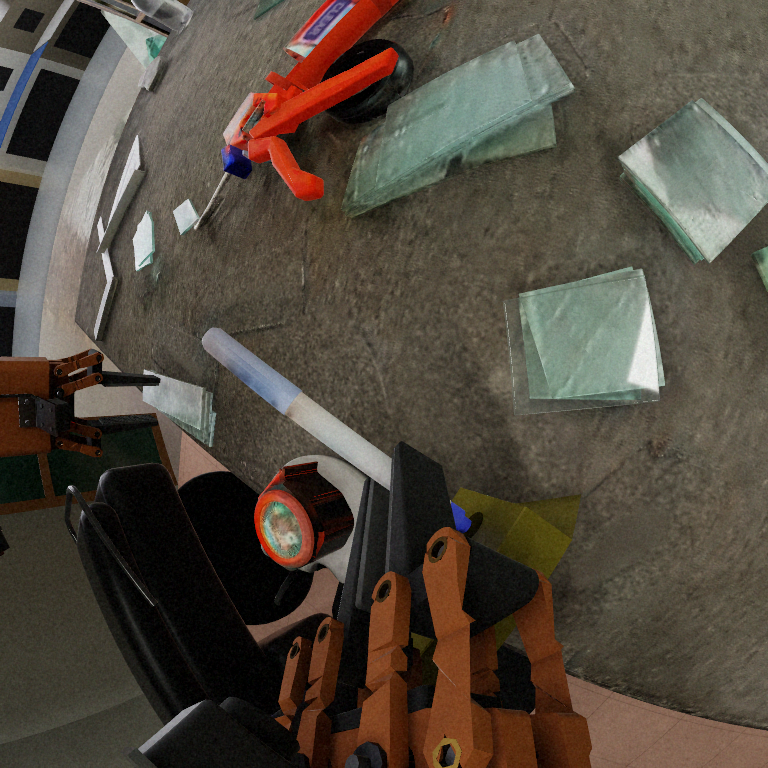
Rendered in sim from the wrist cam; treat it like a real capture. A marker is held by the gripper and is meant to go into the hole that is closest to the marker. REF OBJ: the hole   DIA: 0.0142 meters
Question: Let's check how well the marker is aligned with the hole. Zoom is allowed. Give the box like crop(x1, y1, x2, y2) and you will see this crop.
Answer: crop(440, 470, 540, 570)
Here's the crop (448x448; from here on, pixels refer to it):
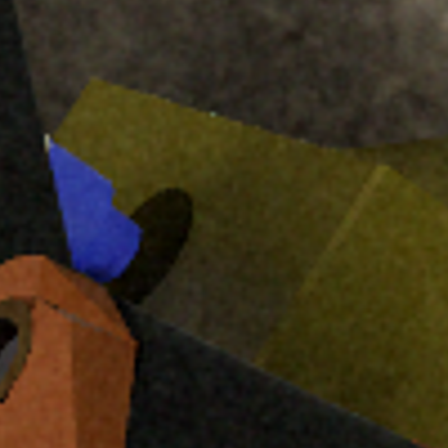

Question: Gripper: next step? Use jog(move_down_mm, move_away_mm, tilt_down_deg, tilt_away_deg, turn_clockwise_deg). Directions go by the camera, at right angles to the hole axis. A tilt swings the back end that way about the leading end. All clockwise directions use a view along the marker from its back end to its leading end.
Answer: jog(-1.3, -0.9, 0, 0, 0)
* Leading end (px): x=117, y=253
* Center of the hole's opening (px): x=140, y=251
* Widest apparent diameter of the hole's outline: 153 px
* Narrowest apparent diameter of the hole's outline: 66 px
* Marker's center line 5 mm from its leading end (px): x=77, y=227
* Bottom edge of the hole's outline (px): x=96, y=315
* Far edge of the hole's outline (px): x=113, y=234
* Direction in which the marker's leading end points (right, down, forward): [0.80, 0.60, 0.06]
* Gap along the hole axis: 2 mm
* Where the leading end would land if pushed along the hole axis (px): x=129, y=261
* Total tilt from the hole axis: 0°
